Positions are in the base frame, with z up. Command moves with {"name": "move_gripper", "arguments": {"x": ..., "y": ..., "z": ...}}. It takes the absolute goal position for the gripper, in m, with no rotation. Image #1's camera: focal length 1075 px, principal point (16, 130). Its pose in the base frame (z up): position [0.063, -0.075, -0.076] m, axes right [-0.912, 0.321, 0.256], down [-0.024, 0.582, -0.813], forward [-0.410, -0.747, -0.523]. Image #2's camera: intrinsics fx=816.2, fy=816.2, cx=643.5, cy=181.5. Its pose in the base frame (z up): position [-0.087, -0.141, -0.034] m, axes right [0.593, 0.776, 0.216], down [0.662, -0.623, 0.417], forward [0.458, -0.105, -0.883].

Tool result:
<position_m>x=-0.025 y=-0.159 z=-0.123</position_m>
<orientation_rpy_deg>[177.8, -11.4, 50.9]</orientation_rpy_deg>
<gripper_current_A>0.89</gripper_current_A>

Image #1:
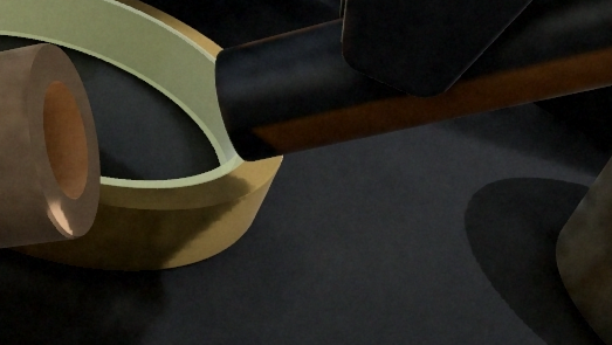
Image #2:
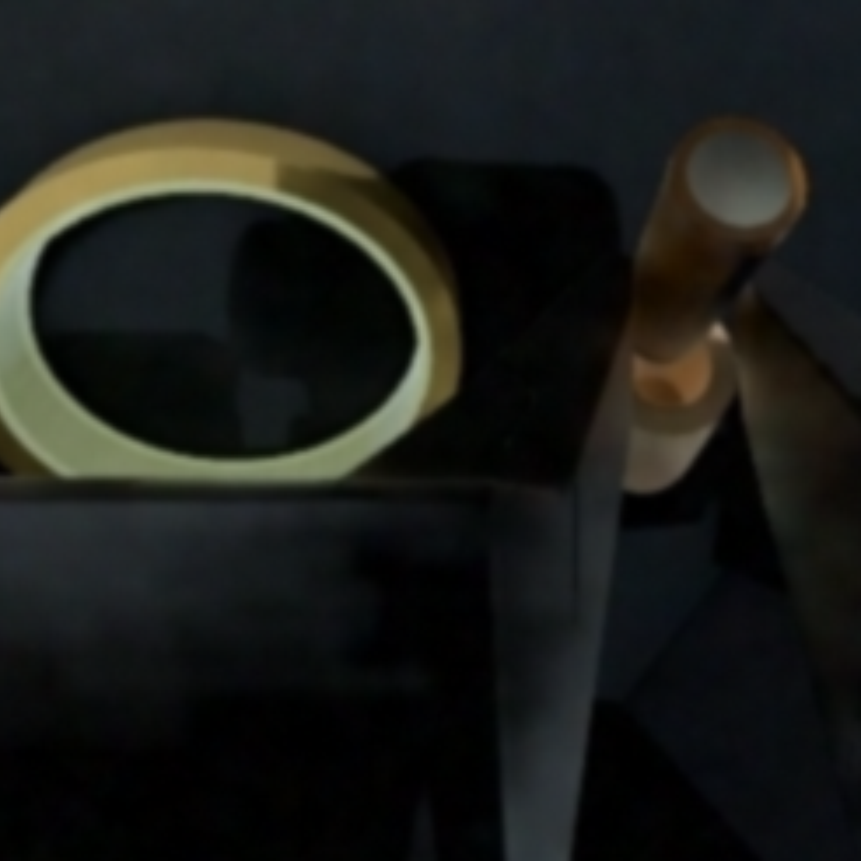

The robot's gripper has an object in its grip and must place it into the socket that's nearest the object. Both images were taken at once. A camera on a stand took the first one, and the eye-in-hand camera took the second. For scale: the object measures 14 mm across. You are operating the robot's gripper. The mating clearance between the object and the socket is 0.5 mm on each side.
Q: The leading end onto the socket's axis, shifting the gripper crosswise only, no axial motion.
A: {"name": "move_gripper", "arguments": {"x": -0.022, "y": -0.156, "z": -0.122}}
